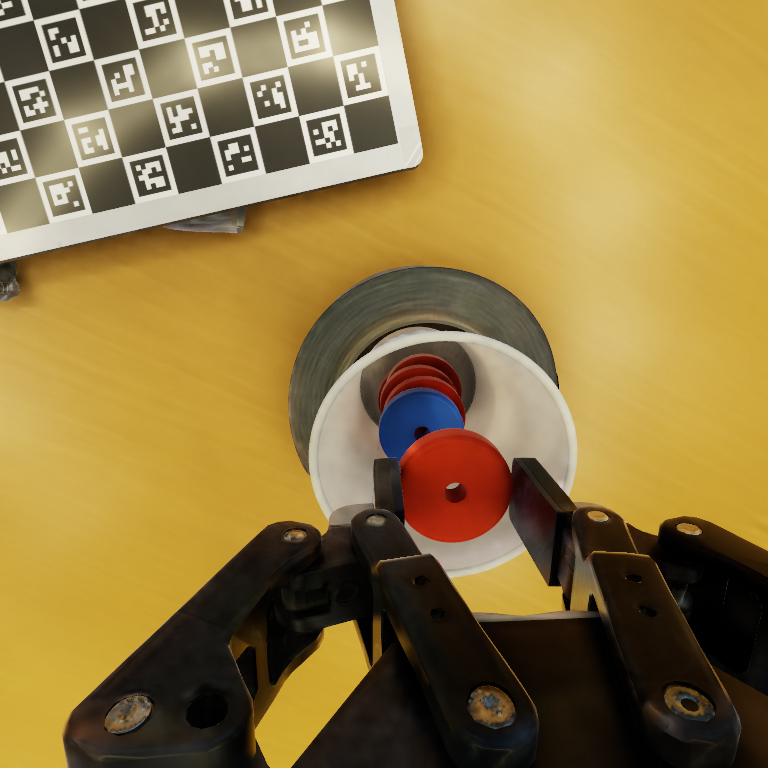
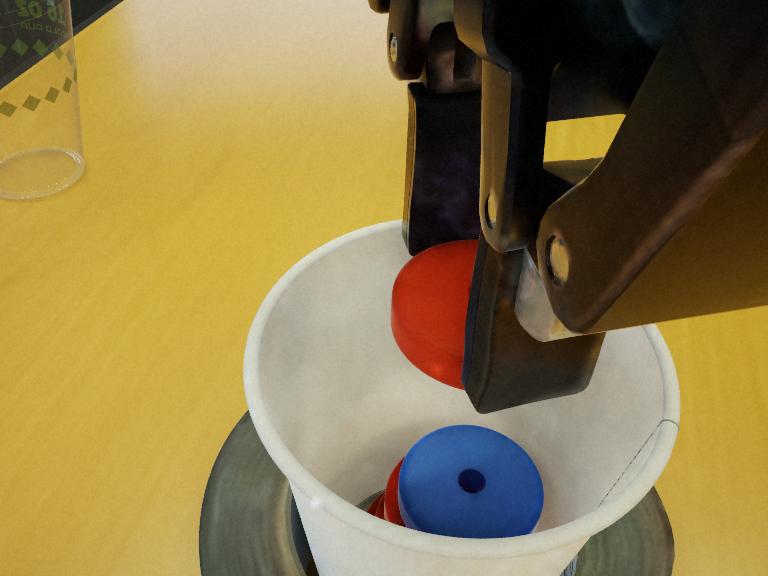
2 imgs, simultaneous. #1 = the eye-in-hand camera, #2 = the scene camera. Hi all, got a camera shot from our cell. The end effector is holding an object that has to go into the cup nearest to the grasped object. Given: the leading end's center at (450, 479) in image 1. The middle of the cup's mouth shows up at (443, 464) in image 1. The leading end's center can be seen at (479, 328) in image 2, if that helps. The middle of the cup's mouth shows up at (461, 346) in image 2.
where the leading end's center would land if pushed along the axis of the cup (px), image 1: (449, 475)
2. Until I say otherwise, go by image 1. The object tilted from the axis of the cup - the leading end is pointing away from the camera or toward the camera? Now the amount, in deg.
toward, 1 deg
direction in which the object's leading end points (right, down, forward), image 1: [-0.04, -0.26, 0.96]
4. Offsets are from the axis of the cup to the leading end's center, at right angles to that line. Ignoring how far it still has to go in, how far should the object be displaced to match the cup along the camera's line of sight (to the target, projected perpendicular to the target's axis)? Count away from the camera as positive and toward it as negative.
-4.6 mm
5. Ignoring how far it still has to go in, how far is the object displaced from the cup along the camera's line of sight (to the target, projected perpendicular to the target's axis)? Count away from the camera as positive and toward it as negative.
+4.6 mm
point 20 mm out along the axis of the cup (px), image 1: (452, 491)
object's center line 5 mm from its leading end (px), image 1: (452, 485)
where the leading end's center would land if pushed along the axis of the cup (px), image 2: (477, 336)
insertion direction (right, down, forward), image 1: [-0.03, -0.25, 0.97]
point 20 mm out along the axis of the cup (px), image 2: (473, 274)
